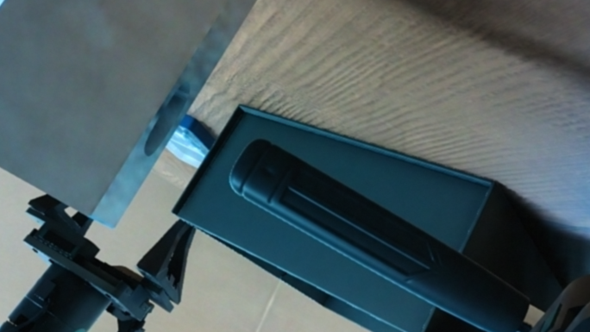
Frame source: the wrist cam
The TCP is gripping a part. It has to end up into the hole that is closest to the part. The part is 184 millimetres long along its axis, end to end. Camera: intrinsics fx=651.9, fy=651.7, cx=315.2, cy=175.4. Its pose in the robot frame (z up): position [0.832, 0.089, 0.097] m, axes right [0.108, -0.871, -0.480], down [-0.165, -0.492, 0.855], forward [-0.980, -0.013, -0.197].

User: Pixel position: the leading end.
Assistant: [239, 159]
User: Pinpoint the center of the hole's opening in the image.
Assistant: [167, 119]
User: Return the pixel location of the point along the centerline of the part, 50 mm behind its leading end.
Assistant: [406, 255]
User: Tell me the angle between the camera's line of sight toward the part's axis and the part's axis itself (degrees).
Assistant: 76°
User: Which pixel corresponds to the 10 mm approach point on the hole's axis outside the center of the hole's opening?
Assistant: [201, 137]
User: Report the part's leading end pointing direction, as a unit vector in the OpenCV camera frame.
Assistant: [-0.86, -0.49, 0.12]
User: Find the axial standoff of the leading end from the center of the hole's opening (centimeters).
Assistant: 2.15 cm
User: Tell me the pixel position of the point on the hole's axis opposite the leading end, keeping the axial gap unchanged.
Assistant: [239, 159]
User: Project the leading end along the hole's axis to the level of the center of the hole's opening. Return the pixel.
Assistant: [168, 119]
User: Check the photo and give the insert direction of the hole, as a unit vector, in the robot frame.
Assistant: [0.00, 1.00, 0.00]
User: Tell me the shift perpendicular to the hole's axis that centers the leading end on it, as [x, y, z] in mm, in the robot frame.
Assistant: [0.4, 0.0, 0.1]
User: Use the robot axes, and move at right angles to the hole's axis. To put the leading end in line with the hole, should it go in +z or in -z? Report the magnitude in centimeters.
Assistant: +z, 0.01 cm
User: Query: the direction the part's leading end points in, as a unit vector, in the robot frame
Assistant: [-0.13, 0.99, -0.03]
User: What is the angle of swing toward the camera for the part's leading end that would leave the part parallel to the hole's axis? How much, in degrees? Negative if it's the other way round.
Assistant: 8
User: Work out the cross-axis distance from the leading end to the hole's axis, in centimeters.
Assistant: 0.04 cm
